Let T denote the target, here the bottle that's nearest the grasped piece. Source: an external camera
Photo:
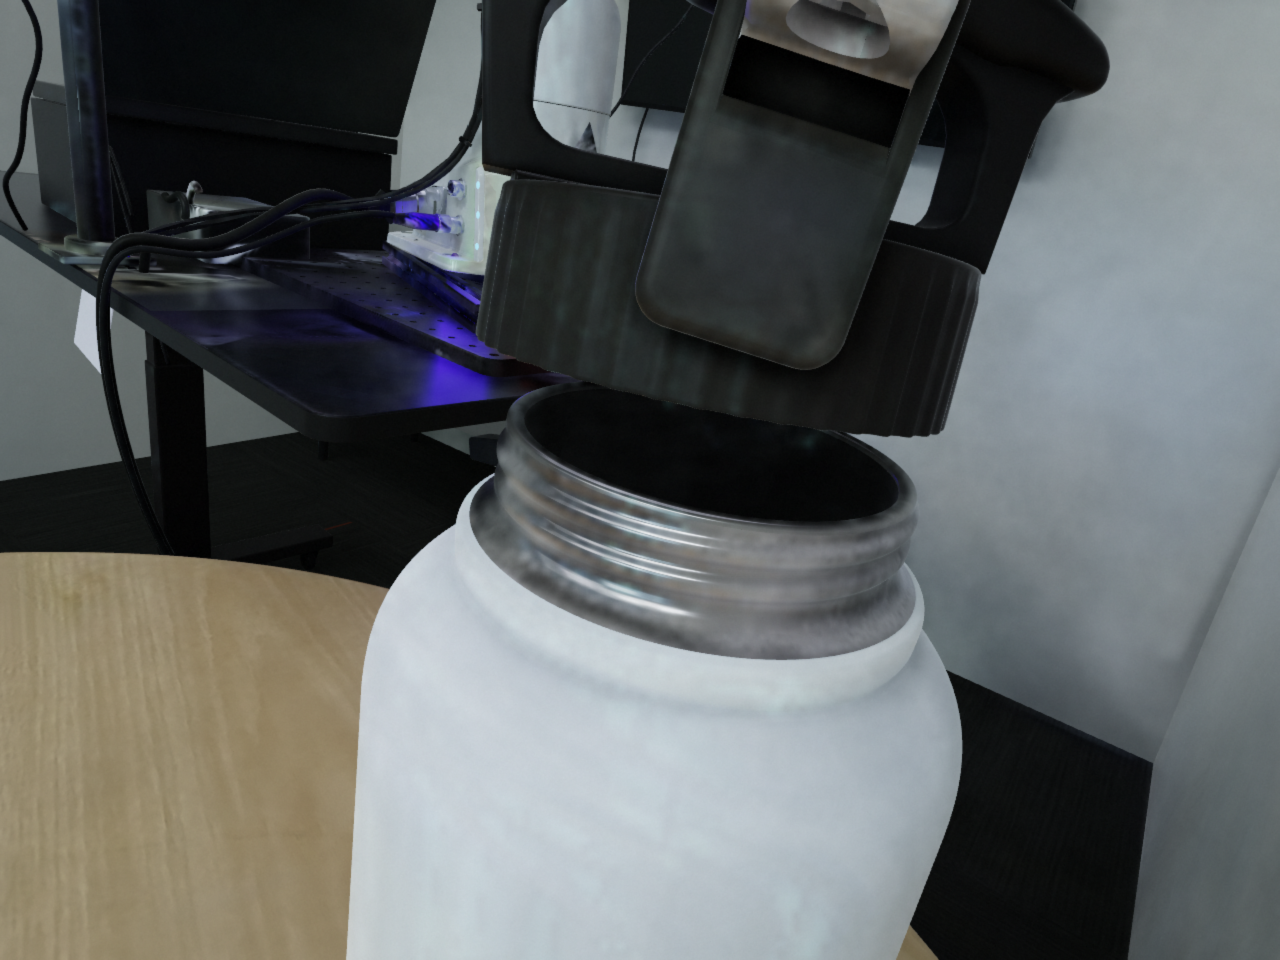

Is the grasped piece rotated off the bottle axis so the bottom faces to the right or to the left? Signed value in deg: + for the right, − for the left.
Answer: 0

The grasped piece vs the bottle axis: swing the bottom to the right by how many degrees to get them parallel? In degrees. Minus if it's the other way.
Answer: 0

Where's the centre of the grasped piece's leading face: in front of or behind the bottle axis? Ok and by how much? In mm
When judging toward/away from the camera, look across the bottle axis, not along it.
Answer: Behind, 9.9 mm

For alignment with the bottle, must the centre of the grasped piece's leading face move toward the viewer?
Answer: Yes

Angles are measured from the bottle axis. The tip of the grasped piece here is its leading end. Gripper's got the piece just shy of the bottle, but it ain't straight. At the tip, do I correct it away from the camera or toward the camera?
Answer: Away

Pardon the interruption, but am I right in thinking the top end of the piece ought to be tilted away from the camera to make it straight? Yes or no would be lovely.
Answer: No
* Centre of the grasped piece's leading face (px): [706, 376]
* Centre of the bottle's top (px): [712, 437]
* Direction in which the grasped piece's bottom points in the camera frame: [-0.18, 0.95, 0.25]
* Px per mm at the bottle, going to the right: 7.1
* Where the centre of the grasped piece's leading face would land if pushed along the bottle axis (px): [698, 416]
